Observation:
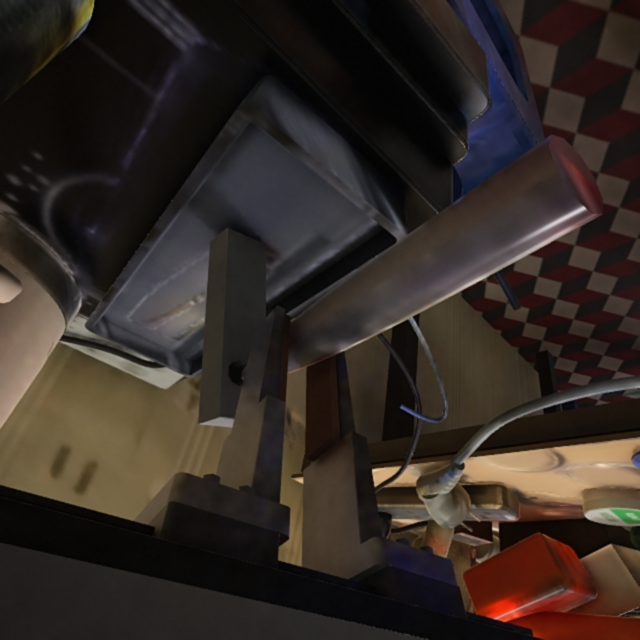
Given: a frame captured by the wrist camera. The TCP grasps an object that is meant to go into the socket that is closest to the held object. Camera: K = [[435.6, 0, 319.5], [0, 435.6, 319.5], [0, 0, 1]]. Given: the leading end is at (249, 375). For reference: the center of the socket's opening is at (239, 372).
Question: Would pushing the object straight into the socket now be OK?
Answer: No. Tilt the object's tail end 5 degrees toward the bottom of the picture and 9 degrees further from the camera, pivoting on its leading end. Shift the object 3.1 mm toward the top of the picture and 0.9 mm further from the camera. Then guide it straight in.
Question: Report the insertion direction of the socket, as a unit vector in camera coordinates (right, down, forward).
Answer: [-0.69, 0.32, 0.65]
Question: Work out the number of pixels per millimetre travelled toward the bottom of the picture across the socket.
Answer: 2.2
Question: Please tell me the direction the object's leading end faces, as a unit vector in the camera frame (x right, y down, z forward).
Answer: [-0.55, 0.36, 0.75]
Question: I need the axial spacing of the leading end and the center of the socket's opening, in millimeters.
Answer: 6.9 mm
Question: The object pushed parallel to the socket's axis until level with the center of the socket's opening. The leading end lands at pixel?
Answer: (240, 379)
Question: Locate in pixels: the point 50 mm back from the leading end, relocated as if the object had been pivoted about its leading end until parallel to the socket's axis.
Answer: (326, 345)
